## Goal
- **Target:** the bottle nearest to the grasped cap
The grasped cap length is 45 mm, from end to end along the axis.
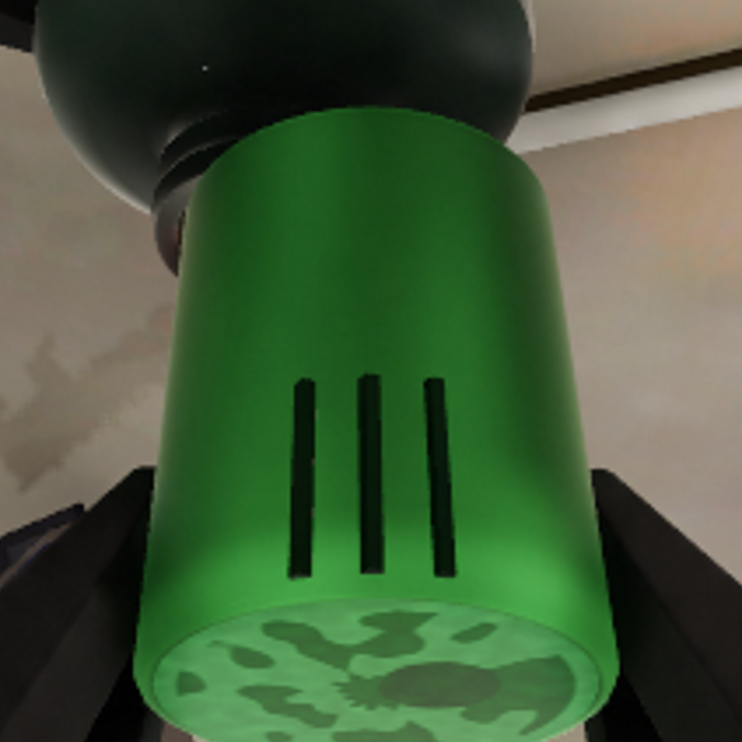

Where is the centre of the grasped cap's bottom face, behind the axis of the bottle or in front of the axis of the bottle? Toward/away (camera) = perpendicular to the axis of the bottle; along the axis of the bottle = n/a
In front

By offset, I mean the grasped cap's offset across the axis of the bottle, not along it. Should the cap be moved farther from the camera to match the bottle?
Yes

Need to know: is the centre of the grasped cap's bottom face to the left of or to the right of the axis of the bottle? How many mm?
9.9 mm right

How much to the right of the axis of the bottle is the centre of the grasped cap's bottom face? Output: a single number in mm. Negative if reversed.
9.9

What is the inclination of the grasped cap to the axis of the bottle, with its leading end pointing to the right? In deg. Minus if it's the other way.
-1
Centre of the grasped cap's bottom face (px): (367, 233)
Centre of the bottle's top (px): (271, 249)
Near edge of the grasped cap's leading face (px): (378, 103)
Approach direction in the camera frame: [0.03, -0.73, 0.68]
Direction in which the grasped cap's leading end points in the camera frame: [0.01, -0.72, 0.69]

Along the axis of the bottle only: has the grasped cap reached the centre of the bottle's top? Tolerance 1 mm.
No
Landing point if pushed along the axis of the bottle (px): (367, 206)
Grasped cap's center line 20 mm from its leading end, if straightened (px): (366, 407)
